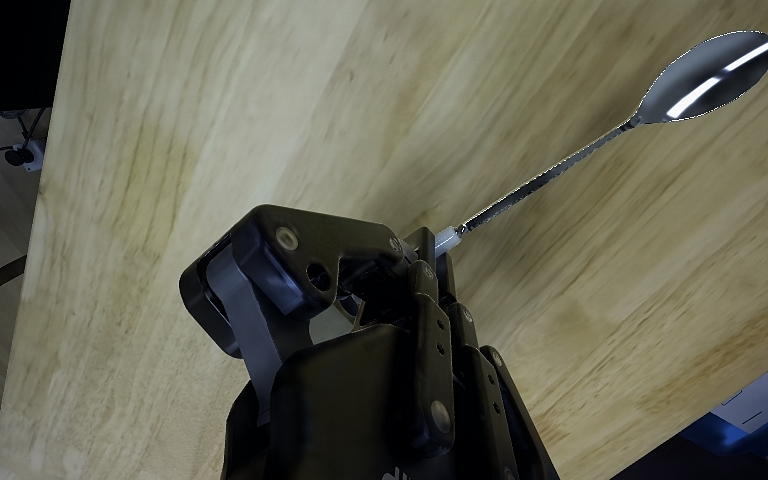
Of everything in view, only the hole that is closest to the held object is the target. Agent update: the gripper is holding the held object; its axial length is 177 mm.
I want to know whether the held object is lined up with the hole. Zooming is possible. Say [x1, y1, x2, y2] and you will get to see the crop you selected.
[310, 260, 410, 360]
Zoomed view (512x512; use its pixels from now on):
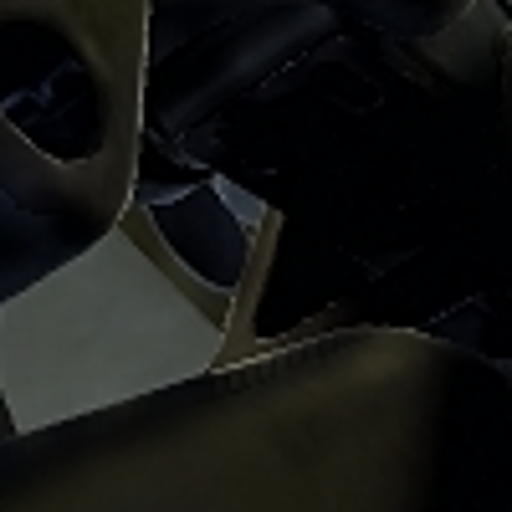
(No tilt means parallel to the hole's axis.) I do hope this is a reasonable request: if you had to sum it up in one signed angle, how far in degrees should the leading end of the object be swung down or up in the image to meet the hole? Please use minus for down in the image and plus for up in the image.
-5°
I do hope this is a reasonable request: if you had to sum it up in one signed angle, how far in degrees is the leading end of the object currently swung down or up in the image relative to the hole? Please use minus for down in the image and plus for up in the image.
+5°
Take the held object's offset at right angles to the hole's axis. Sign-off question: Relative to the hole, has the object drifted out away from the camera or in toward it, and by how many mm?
Out away from the camera, 5.5 mm
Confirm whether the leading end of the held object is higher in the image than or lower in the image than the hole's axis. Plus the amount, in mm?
higher, 0.5 mm
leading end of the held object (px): (227, 196)
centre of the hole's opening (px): (199, 224)
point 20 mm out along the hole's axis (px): (351, 106)
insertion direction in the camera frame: [-0.73, 0.60, 0.32]
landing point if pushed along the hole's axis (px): (218, 203)
